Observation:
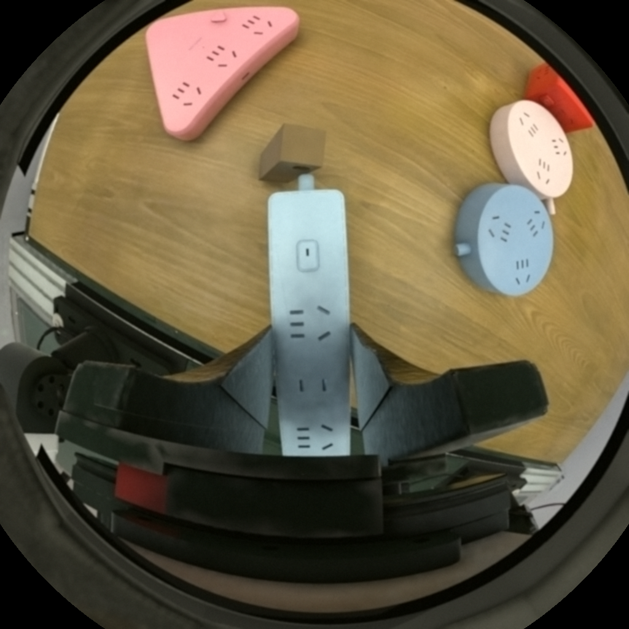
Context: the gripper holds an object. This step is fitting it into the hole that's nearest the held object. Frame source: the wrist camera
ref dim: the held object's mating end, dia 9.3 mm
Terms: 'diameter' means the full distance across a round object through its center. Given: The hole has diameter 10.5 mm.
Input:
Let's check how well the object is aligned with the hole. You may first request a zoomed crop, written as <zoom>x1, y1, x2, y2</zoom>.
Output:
<zoom>250, 150, 350, 250</zoom>
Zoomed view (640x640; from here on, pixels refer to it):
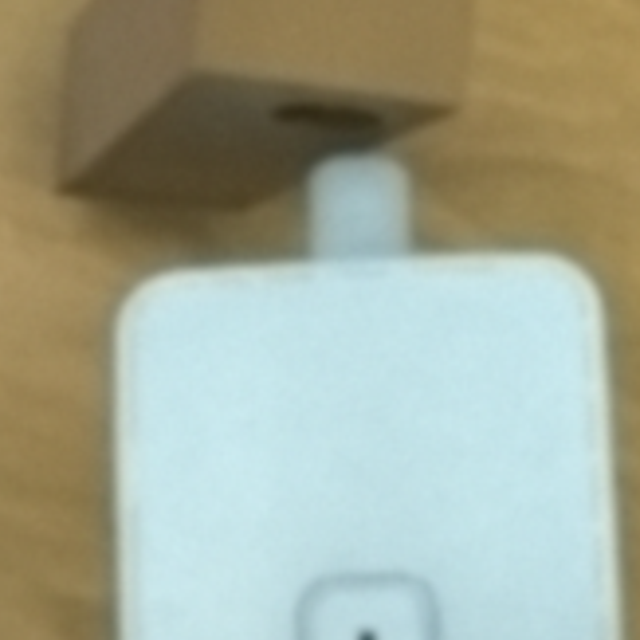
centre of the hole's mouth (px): (326, 116)
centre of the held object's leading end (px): (357, 173)
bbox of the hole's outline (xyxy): [268, 103, 384, 128]
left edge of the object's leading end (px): (308, 174)
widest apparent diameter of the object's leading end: 98 px
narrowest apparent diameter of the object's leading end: 40 px
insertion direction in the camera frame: [0.08, -0.94, -0.33]
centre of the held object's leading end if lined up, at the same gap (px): (323, 153)
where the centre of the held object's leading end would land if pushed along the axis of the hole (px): (360, 138)
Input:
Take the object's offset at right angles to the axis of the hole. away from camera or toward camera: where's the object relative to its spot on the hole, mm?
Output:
away from camera, 9 mm
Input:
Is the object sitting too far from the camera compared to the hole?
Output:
Yes
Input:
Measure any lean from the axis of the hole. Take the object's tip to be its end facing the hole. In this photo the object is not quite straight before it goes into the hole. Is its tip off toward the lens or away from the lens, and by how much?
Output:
Away from the lens, 14.6°
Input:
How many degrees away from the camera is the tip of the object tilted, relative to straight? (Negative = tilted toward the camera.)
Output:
14.6°
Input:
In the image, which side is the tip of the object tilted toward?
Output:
Left
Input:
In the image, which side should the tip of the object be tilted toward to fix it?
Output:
Right
